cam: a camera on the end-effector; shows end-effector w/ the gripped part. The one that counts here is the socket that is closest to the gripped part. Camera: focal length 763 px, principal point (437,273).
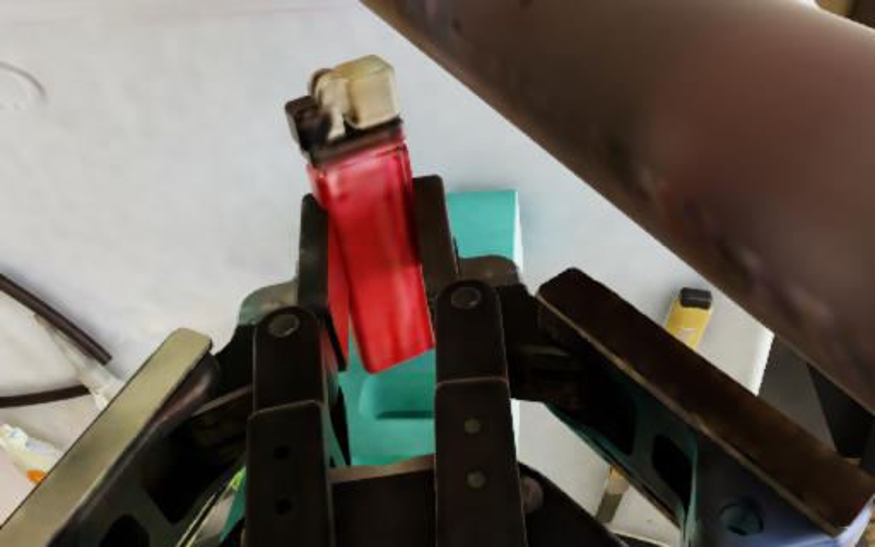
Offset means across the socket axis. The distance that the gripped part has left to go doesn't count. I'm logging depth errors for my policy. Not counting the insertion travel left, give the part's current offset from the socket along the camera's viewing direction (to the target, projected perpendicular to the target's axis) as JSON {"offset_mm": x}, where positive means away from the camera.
{"offset_mm": 4.1}
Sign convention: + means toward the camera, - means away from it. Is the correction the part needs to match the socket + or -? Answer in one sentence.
The correction is +.
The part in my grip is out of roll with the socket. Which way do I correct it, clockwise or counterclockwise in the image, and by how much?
Clockwise, by 32°.
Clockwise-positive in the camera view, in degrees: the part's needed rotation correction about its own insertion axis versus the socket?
32°
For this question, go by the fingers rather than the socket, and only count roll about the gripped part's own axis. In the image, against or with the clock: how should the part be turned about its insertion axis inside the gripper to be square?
with the clock
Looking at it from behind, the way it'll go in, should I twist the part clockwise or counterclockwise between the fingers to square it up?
clockwise
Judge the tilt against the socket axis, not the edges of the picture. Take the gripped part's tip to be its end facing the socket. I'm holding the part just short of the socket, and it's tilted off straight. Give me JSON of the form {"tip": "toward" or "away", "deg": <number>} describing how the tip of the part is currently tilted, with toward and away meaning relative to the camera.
{"tip": "toward", "deg": 4}
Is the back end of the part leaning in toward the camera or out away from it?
away
